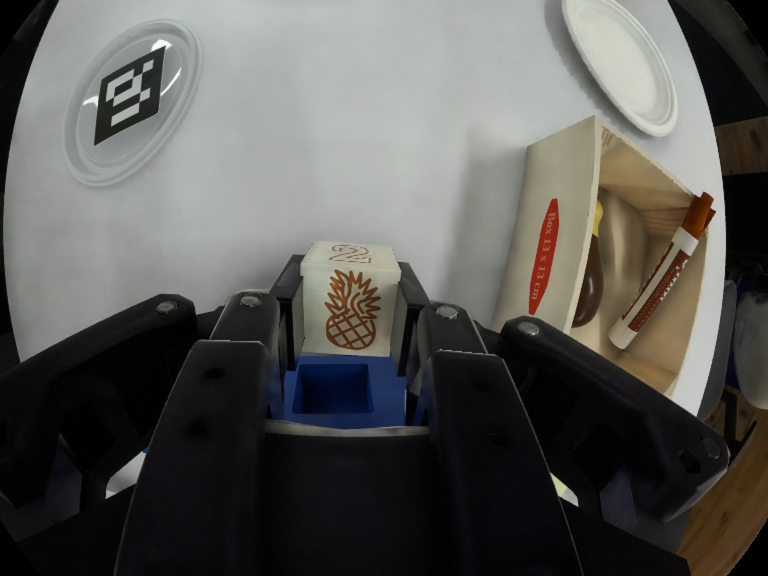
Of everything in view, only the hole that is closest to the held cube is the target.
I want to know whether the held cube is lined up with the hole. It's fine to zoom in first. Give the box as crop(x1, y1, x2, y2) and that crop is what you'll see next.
crop(190, 170, 460, 440)
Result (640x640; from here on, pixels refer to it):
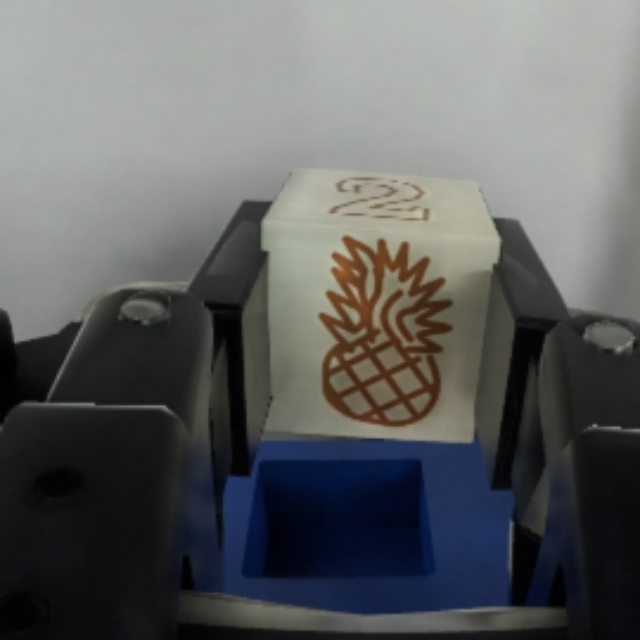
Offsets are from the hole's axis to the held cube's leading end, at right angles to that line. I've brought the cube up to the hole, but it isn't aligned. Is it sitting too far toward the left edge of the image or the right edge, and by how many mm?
The right edge, 5.9 mm
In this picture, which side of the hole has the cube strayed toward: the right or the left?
It has strayed toward the right.
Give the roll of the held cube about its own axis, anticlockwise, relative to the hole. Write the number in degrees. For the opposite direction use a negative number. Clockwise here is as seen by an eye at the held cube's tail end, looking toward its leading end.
-3
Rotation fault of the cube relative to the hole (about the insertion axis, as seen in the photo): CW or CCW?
CW
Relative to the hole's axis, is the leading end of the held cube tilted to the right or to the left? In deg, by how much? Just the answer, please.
Left, 4 degrees
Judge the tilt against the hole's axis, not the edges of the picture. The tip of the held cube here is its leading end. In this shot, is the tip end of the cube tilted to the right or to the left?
It's tilted to the left.
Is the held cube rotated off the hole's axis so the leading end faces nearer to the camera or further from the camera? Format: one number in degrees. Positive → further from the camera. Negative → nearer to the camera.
-2
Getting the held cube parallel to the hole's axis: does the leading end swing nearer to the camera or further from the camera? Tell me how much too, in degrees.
Further, 2 degrees
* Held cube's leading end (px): [370, 385]
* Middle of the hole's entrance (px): [338, 513]
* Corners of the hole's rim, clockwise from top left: [259, 460], [420, 458], [436, 574], [240, 577]
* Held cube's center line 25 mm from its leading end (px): [381, 228]
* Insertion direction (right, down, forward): [-0.04, 0.92, 0.39]
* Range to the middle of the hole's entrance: 12.7 cm
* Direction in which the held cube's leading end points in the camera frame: [-0.11, 0.93, 0.36]
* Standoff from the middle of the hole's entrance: 0.0254 m
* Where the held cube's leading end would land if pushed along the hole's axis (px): [373, 511]
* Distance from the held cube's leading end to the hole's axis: 0.0059 m
